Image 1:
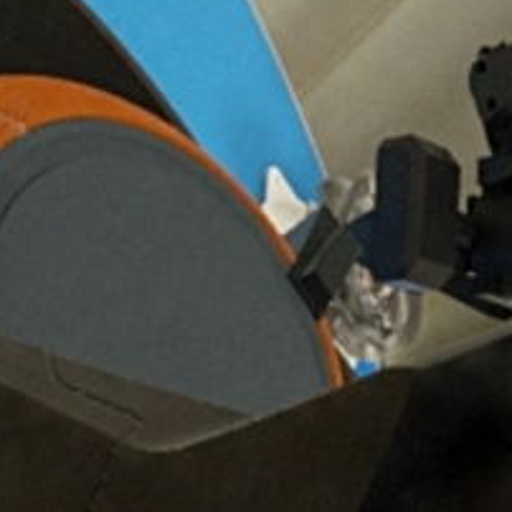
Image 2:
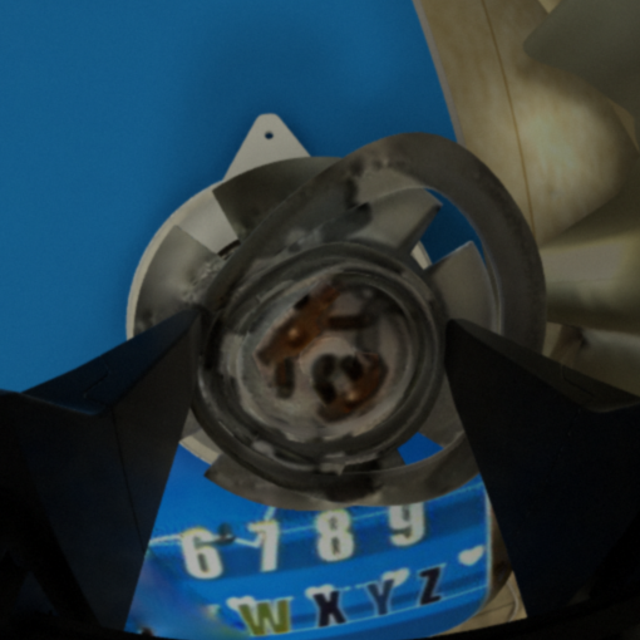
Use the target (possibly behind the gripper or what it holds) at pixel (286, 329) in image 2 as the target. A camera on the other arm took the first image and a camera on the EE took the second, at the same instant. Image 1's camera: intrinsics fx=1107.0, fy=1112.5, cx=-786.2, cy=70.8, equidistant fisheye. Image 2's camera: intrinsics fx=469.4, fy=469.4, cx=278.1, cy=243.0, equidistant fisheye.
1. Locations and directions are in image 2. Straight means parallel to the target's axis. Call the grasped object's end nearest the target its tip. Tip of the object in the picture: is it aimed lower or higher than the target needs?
higher
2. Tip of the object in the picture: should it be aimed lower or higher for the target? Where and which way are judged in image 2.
lower
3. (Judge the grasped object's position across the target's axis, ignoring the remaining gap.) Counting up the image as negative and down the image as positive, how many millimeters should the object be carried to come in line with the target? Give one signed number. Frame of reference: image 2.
-3.0 mm
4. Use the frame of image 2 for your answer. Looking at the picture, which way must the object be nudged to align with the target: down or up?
Up
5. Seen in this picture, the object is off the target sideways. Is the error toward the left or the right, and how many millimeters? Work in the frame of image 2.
Toward the right, 8.7 mm
